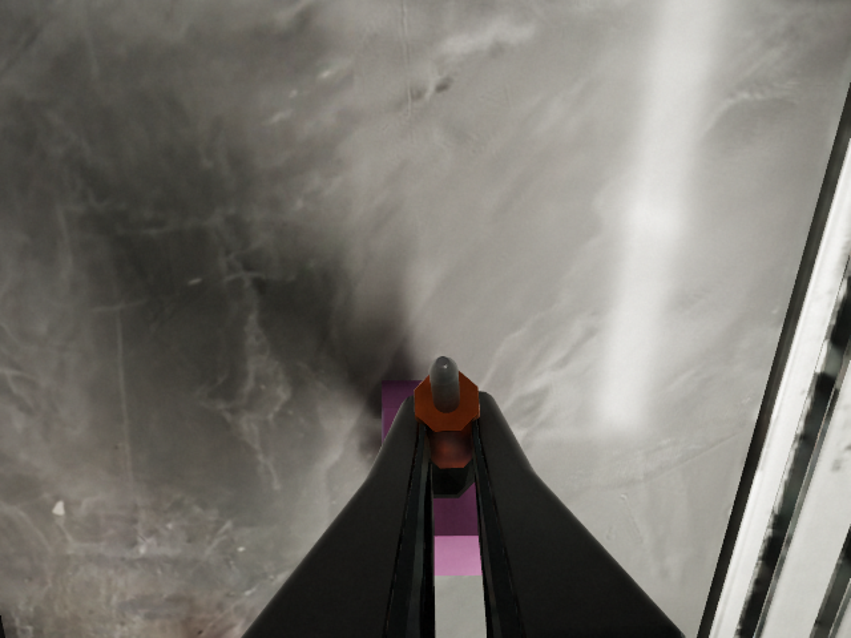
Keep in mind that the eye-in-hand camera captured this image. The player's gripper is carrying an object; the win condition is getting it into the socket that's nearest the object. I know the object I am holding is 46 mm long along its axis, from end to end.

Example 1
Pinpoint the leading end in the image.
(450, 440)

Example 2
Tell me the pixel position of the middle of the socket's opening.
(443, 465)

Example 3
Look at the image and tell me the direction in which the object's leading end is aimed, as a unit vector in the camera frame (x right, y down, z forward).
[0.06, 0.41, 0.91]

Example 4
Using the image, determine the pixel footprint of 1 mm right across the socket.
4.3

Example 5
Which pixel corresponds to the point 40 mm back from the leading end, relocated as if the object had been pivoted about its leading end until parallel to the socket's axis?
(467, 347)

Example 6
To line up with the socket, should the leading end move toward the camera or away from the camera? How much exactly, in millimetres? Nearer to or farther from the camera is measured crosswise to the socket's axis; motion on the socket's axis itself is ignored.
Away, 2.4 mm

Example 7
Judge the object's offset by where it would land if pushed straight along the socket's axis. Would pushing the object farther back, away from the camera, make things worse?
No

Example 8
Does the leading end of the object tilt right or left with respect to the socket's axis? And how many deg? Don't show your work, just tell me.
Right, 5°

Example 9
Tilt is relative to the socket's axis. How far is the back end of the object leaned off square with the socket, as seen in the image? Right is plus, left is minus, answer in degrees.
-5°

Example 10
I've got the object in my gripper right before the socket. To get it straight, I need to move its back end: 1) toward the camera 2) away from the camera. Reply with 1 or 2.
2

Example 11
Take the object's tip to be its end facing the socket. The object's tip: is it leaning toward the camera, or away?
away

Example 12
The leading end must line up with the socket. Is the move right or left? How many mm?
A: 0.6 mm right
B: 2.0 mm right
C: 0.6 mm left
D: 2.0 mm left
C

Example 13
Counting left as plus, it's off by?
-0.6 mm
